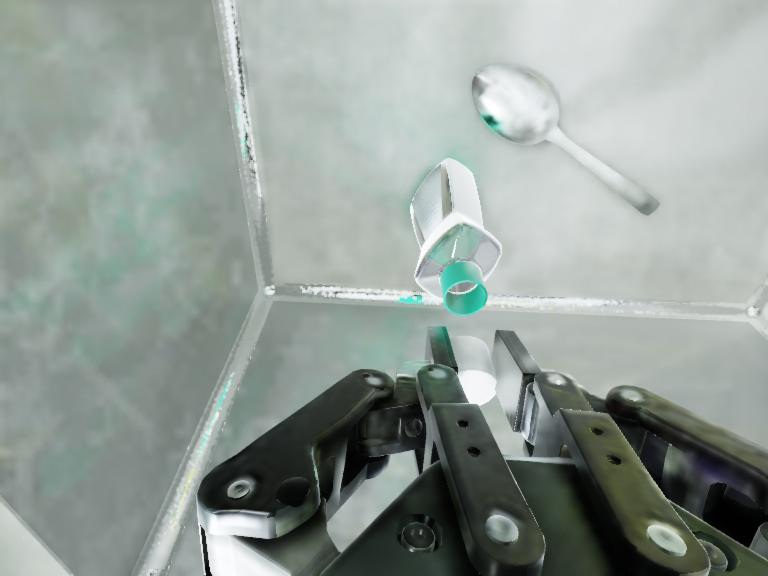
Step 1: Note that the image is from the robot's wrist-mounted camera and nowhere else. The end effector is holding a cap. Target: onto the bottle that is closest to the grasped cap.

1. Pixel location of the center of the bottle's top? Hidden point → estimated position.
(465, 298)
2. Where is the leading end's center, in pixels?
(461, 355)
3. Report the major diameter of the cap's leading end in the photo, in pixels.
57 px
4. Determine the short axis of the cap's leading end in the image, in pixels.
38 px
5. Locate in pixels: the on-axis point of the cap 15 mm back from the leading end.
(466, 384)
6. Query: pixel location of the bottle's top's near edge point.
(461, 280)
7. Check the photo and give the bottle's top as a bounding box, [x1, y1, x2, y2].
[443, 280, 487, 315]
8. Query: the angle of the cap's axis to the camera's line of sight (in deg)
48°
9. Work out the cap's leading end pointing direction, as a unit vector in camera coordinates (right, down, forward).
[-0.01, -0.61, 0.79]
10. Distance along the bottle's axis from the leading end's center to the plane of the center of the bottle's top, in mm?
27.2 mm
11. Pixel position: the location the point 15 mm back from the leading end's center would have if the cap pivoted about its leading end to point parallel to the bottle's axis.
(466, 383)
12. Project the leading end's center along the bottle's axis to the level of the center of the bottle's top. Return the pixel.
(453, 314)
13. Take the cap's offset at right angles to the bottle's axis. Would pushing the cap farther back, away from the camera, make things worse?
Yes
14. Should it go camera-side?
Yes.
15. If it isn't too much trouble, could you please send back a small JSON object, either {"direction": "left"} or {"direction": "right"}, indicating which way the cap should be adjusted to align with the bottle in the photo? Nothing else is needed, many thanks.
{"direction": "right"}
